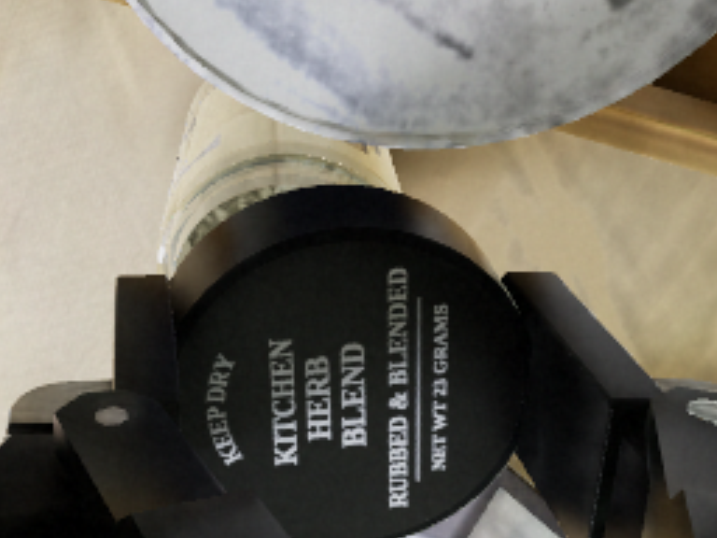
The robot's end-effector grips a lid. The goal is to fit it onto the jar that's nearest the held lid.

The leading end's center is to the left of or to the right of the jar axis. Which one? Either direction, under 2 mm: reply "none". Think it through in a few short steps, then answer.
Leading end at (327, 345), jar at (285, 295)
Gap along the axis ≈ 38.8 mm
Pushed straight on, it lands at (317, 244)
Its miss has a component of 34.7 px to the right
Scale that way ≈ 5.94 px/mm
Offset = 34.7 / 5.94 = 5.8 mm
=> Right
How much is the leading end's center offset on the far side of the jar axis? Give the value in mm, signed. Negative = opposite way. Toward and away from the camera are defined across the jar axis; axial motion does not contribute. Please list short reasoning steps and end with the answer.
Leading end at (327, 345), jar at (285, 295)
Gap along the axis ≈ 38.8 mm
Pushed straight on, it lands at (317, 244)
Its miss has a component of 49.2 px nearer to the camera
Scale that way ≈ 5.41 px/mm
Offset = 49.2 / 5.41 = 9.1 mm
=> -9.1
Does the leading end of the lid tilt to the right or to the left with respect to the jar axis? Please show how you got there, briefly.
Leading end at (327, 345)
10 mm back along its center line: (340, 383)
If it were straight, that would be at (331, 379)
The difference has a component of 9.2 px to the right
At about 7.74 px/mm, that's 9.2 / 7.74 = 1.2 mm
Its back end leans asin(1.2 / 10) = 7° that way, so its leading end points to the left
=> Left
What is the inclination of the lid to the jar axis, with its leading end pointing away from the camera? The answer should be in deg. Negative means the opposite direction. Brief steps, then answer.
If it were straight, the lid would be seen about 26° from end-on
It's seen about 31° from end-on
Its back end leans 31 - 26 = 5° further from the camera, so its leading end points nearer to the camera
=> -5
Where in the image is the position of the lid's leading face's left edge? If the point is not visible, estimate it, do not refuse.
(152, 363)
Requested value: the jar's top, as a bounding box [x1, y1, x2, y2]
[160, 175, 415, 406]
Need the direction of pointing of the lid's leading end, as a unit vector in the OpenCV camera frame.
[0.02, -0.39, 0.92]
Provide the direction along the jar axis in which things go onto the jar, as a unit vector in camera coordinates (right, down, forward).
[0.15, -0.33, 0.93]
